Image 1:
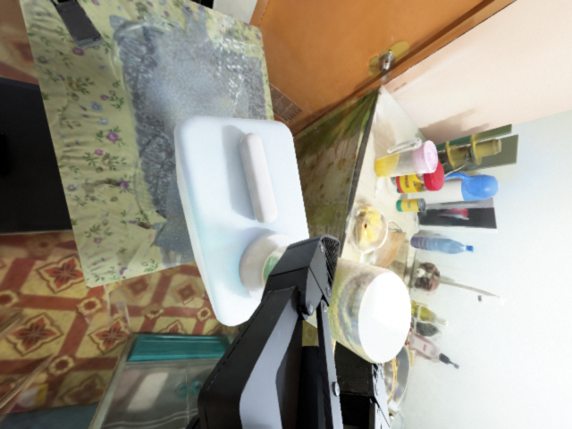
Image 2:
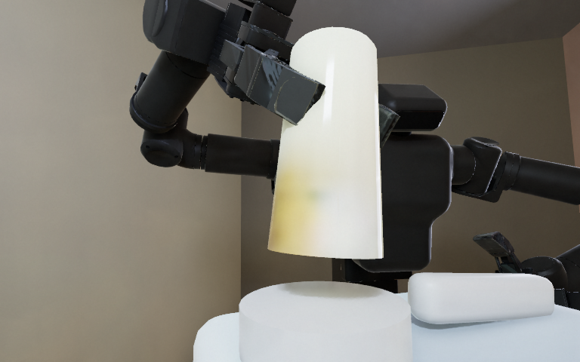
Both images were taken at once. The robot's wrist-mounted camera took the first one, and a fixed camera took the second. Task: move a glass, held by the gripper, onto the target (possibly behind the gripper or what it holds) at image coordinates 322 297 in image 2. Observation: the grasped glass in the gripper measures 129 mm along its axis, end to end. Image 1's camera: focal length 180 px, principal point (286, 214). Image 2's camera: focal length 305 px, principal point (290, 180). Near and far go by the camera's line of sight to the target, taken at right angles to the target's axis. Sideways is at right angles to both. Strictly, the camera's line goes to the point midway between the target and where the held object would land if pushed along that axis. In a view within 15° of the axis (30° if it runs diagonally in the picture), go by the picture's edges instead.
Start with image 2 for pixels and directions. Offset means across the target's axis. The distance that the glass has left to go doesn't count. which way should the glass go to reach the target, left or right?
left
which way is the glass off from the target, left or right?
right
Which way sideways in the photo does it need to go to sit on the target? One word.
left
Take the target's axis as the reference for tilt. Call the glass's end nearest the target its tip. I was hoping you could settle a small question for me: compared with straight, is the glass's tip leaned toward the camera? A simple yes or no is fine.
Yes
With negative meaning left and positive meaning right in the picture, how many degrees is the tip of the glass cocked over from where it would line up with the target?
-3.8°
